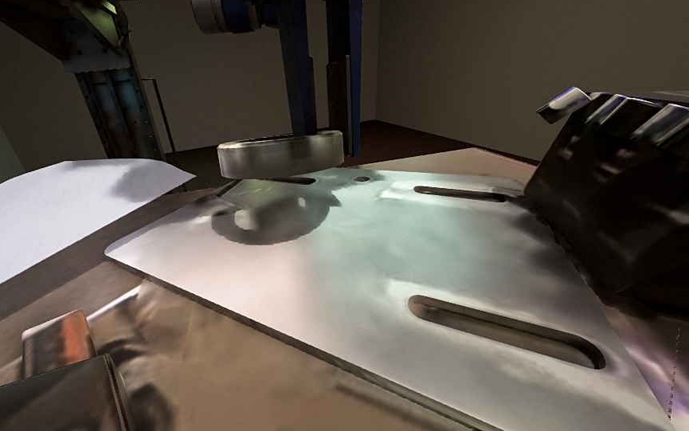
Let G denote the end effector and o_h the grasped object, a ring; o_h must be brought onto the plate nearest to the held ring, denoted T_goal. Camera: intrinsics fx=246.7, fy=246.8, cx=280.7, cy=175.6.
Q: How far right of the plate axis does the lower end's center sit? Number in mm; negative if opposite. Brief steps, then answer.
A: Lower end at [282, 165], plate at [334, 213]
Gap along the axis ≈ 29.3 mm
Pushed straight on, it lands at [287, 210]
Its miss has a component of 46.6 px left
Scale that way ≈ 1.7 px/mm
Offset = 46.6 / 1.7 = 27.4 mm
=> -27.4

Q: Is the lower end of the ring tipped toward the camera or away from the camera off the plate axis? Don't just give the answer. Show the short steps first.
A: If it were straight, the ring would be seen about 70° from end-on
It's seen about 81° from end-on
Its tail end leans 81 - 70 = 11° away from the camera, so its lower end points toward the camera
=> toward

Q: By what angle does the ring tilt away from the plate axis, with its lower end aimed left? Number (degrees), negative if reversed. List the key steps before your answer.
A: Lower end at [282, 165]
10 mm back along its center line: [280, 147]
If it were straight, that would be at [280, 148]
The difference has a component of 0.4 px left
At about 1.79 px/mm, that's 0.4 / 1.79 = 0.2 mm
Its tail end leans asin(0.2 / 10) = 1° that way, so its lower end points right
=> -1

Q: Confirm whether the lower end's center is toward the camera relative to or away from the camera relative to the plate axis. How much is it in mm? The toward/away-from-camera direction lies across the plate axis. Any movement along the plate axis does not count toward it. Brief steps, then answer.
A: Lower end at [282, 165], plate at [334, 213]
Gap along the axis ≈ 29.3 mm
Pushed straight on, it lands at [287, 210]
Its miss has a component of 6.1 px away from the camera
Scale that way ≈ 0.89 px/mm
Offset = 6.1 / 0.89 = 6.9 mm
=> 6.9 mm away
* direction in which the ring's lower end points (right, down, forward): [0.11, 0.98, 0.19]
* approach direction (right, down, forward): [0.11, 0.92, 0.39]
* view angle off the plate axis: 58 degrees
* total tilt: 12 degrees
